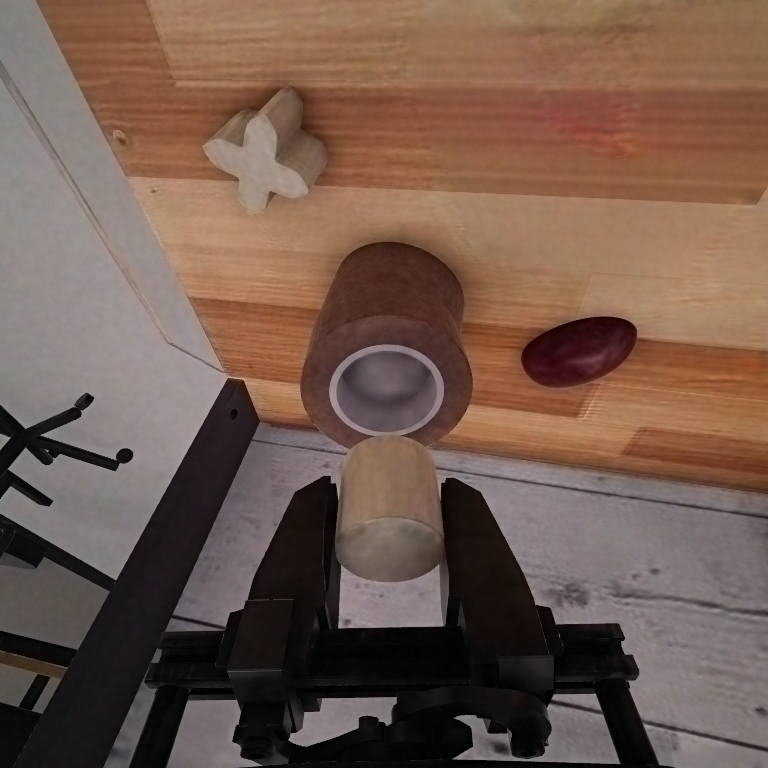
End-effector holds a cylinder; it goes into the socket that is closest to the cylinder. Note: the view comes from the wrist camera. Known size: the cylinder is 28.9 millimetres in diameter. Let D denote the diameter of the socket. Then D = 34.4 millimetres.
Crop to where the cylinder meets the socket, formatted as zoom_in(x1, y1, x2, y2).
zoom_in(180, 290, 530, 640)
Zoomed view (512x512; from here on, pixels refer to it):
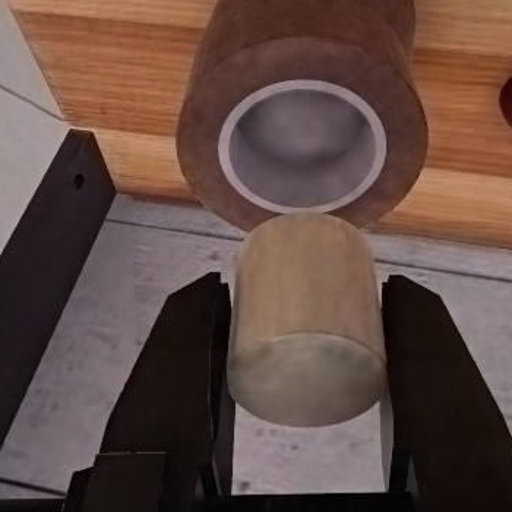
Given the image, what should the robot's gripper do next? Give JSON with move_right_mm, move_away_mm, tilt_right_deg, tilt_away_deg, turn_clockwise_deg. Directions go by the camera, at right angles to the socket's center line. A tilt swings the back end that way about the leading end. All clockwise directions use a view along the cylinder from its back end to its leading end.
{"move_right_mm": 0.3, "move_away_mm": -10.9, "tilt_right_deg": 1, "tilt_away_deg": 0, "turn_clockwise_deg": 0}
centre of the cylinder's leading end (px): [305, 260]
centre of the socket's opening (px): [302, 152]
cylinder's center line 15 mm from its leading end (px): [306, 317]
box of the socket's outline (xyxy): [228, 89, 376, 207]
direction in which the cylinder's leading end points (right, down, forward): [-0.01, -0.58, 0.82]
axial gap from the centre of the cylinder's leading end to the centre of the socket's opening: 24 mm
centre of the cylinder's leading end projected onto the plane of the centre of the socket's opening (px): [302, 188]
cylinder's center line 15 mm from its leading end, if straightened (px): [307, 317]
